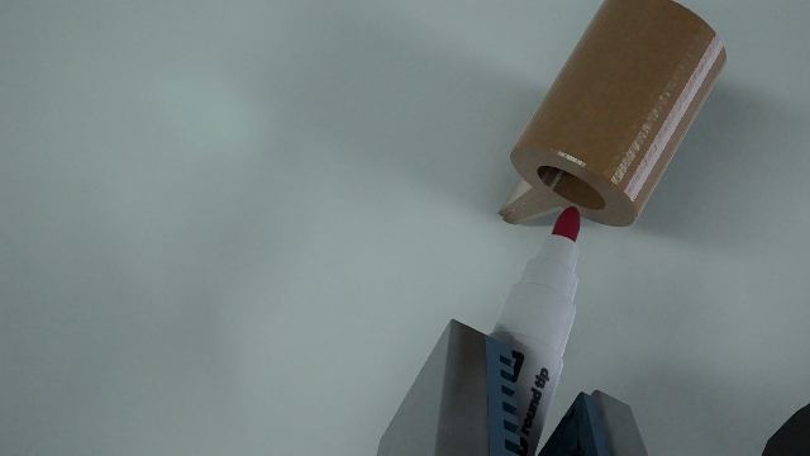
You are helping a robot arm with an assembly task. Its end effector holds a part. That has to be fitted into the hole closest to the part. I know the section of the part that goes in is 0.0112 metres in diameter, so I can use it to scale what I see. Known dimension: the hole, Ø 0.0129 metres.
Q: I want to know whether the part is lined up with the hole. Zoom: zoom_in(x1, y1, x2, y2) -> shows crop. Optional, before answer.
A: zoom_in(420, 96, 780, 456)
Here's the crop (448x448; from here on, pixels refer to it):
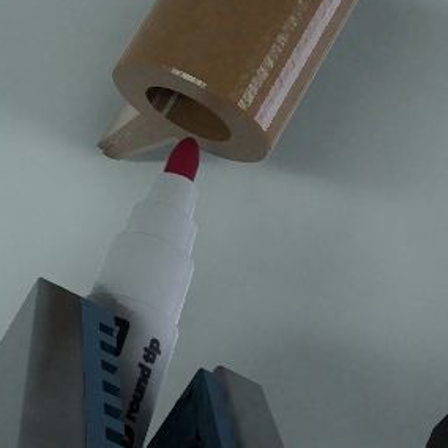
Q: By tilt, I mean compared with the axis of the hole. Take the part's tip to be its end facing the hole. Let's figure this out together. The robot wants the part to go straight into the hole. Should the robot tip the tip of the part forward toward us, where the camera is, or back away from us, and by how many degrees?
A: Forward toward us, 14 degrees.
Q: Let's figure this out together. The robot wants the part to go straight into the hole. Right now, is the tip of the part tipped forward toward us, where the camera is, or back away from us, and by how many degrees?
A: Back away from us, 14 degrees.
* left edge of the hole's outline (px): (145, 90)
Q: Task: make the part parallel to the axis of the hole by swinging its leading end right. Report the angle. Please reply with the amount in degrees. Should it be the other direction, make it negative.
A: 10
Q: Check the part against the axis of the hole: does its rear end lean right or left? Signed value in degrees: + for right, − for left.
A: 10
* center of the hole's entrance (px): (187, 114)
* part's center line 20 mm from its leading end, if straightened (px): (116, 265)
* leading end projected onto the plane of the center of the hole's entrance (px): (201, 121)
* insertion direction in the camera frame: [0.53, -0.83, 0.19]
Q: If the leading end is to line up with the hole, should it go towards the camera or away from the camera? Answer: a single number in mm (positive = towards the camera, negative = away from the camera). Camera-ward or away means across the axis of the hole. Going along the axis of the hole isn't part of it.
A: -0.3
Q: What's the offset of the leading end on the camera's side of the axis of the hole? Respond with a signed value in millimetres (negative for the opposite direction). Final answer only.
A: 0.3
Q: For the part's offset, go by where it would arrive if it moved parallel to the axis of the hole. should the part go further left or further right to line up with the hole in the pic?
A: further left
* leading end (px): (191, 138)
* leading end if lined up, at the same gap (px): (177, 131)
